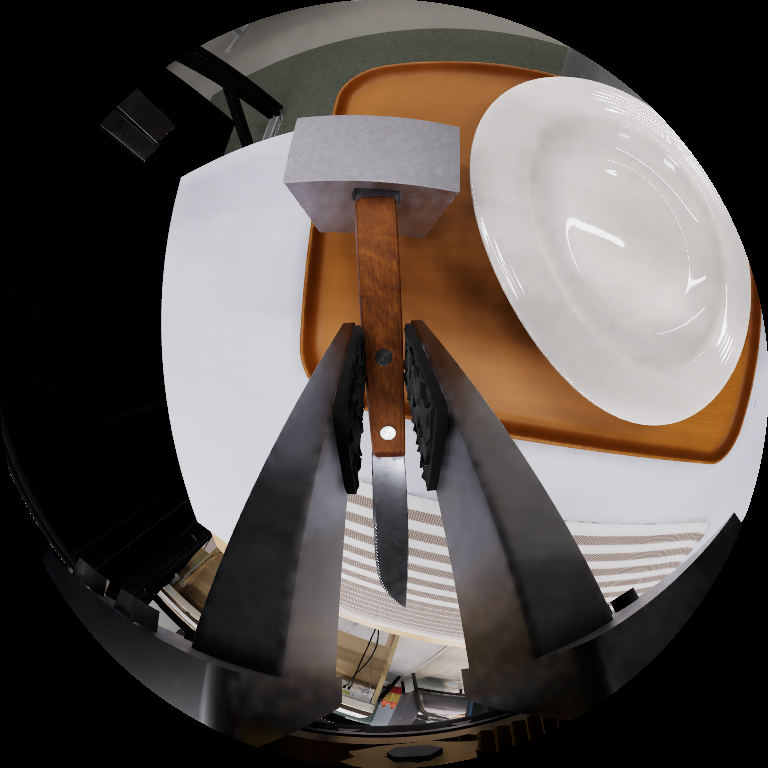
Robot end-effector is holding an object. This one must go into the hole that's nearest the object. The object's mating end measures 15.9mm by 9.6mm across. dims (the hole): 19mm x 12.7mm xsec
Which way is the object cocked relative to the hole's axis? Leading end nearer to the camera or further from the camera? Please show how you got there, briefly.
If it were straight, the object would be seen about 66° from end-on
It's seen about 60° from end-on
Its tail end leans 66 - 60 = 6° nearer to the camera, so its leading end points further from the camera
Answer: further

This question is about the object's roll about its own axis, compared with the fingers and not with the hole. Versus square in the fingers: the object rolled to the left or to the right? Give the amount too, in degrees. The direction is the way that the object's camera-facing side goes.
left, 1°

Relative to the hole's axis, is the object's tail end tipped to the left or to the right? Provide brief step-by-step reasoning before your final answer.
Leading end at (374,201)
50 mm back along its center line: (381,326)
If it were straight, that would be at (364,326)
The difference has a component of 16.3 px to the right
At about 2.73 px/mm, that's 16.3 / 2.73 = 6.0 mm
Its tail end leans asin(6.0 / 50) = 7° that way, so its leading end points to the left
Answer: right

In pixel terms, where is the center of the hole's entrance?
(376,195)

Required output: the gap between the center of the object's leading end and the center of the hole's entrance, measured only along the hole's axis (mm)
1.6 mm

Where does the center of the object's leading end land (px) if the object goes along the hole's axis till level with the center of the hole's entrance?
(374,197)
